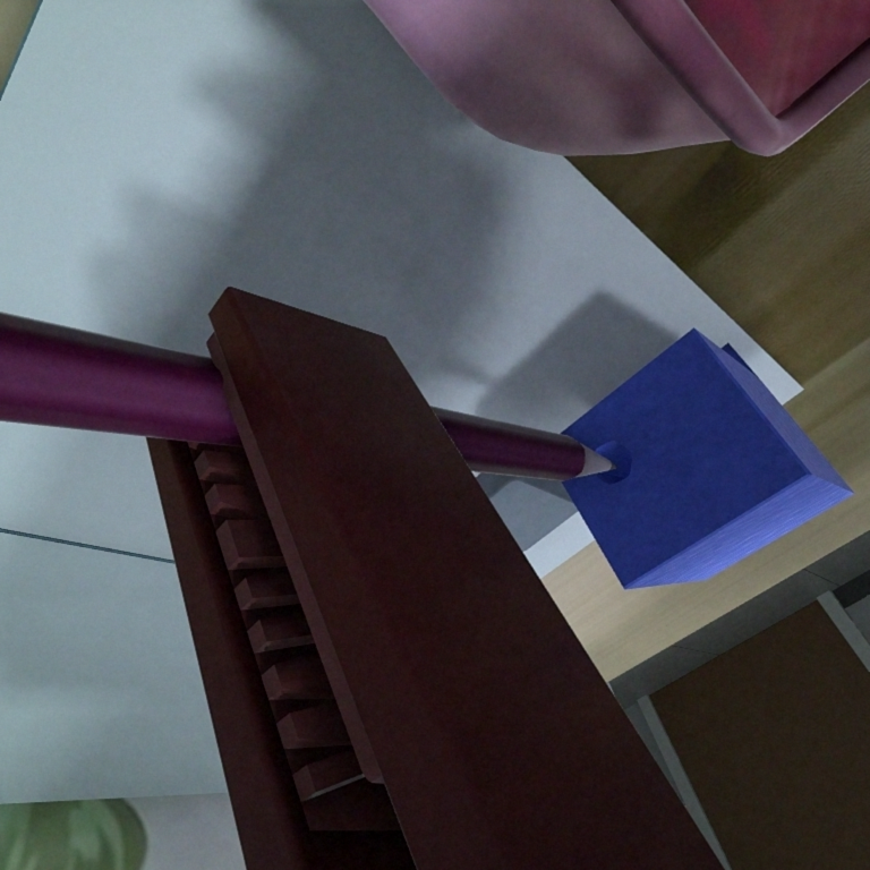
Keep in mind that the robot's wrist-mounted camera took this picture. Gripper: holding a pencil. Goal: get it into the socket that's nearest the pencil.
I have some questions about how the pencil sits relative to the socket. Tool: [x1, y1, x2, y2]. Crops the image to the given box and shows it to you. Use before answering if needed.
[540, 400, 660, 520]
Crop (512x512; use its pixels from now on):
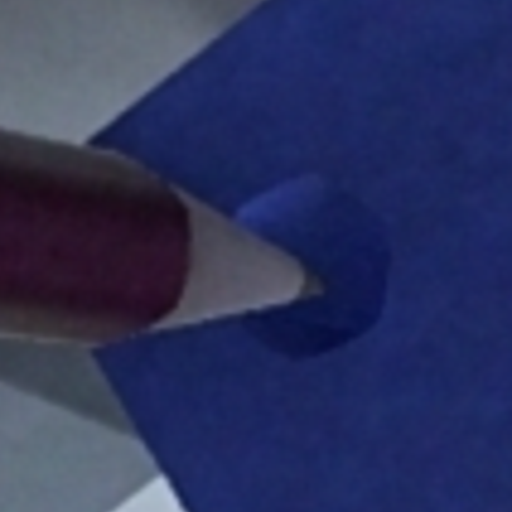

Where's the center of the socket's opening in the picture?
[304, 267]

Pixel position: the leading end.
[319, 284]

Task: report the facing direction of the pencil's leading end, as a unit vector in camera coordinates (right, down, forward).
[0.63, 0.11, 0.77]

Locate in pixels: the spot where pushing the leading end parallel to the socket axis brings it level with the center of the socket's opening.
[341, 289]

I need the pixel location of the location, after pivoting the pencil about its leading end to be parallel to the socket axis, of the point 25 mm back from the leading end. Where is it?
[70, 228]

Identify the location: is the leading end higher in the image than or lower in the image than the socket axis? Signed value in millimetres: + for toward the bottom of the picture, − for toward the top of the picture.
0.6

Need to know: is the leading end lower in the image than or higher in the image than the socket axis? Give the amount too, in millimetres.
lower, 0.6 mm

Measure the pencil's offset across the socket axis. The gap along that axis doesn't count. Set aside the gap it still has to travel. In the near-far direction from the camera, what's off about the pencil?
It's too near the camera.

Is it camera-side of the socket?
Yes.
